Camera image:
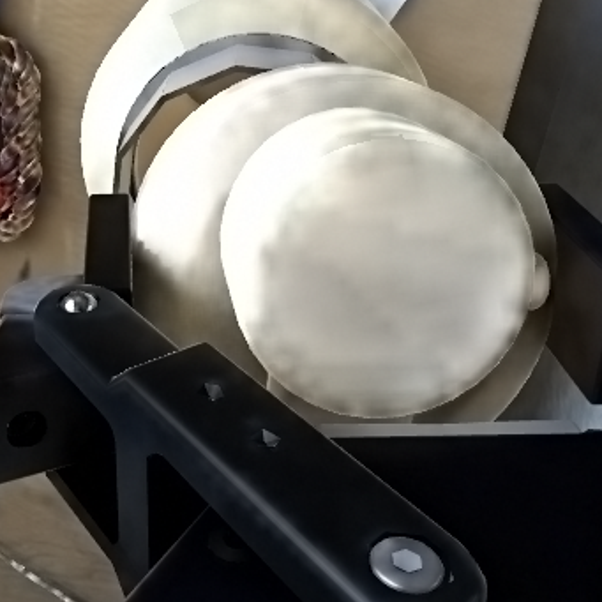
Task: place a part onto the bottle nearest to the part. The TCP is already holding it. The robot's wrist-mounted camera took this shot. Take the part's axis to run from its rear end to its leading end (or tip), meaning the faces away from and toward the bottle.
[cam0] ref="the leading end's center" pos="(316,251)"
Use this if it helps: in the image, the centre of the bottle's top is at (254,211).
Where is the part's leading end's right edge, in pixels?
(505,229)

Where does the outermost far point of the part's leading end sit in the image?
(332,422)

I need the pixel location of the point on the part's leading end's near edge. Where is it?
(298,63)

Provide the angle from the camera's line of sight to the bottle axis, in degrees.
20°

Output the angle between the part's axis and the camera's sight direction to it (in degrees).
20°

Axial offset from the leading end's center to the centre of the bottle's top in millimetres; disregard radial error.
24 mm

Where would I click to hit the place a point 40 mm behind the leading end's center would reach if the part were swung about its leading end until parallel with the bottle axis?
(334,357)

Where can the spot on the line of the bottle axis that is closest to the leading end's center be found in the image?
(254,255)

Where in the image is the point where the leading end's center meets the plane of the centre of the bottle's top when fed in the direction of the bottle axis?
(308,207)

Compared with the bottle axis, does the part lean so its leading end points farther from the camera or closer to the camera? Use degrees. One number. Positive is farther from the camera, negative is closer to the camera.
+5

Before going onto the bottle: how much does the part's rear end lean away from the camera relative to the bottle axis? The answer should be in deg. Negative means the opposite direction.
-5

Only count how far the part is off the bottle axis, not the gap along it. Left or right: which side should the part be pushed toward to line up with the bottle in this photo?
left

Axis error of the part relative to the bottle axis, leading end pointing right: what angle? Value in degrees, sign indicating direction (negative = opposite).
-7

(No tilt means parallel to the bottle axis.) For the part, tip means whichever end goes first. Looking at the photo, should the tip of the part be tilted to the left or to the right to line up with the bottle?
To the right.
